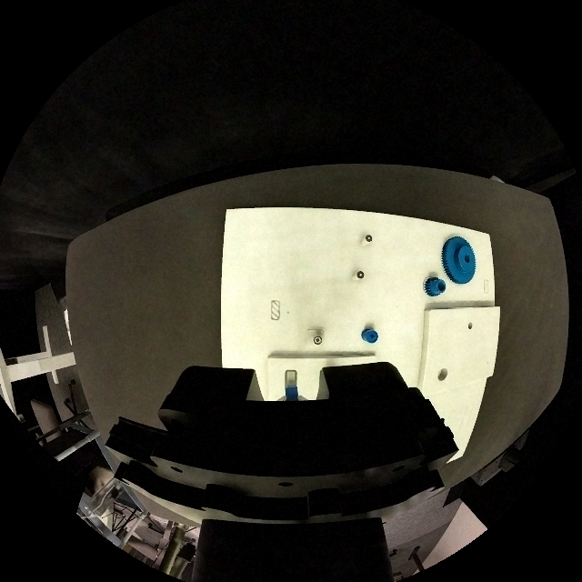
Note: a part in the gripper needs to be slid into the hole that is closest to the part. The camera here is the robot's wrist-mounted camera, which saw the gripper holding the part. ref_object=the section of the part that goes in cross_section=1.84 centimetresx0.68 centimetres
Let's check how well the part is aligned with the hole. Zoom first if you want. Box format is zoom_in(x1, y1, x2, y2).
zoom_in(260, 340, 360, 440)
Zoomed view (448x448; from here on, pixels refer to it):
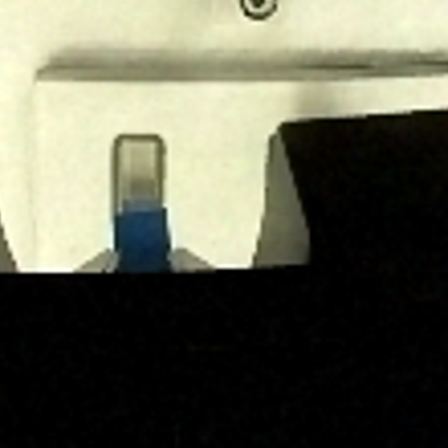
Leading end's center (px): x=145, y=244
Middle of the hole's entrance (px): x=138, y=181
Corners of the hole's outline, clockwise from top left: x=122, y=142, x=155, y=143, x=154, y=219, x=121, y=219
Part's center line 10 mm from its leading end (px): x=146, y=264
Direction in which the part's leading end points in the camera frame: [-0.01, 0.10, 0.99]
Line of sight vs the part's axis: 22.1°
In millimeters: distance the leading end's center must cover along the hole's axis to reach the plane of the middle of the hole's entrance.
Unclear from this far: about 31 to 55 mm. A closer look would settle it.
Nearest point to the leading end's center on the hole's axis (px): x=137, y=264
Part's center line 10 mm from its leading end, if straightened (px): x=145, y=267
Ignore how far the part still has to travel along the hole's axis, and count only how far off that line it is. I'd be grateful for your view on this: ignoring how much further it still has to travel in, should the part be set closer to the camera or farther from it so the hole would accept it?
farther
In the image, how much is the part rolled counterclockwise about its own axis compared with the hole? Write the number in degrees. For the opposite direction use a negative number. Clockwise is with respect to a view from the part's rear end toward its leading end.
7.8
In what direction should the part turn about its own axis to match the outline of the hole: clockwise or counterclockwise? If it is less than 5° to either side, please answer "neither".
Clockwise
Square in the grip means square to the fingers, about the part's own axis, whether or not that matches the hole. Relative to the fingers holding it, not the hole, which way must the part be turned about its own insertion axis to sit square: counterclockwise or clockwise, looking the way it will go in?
Clockwise
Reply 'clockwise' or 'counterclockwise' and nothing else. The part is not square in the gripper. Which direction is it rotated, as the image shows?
counterclockwise
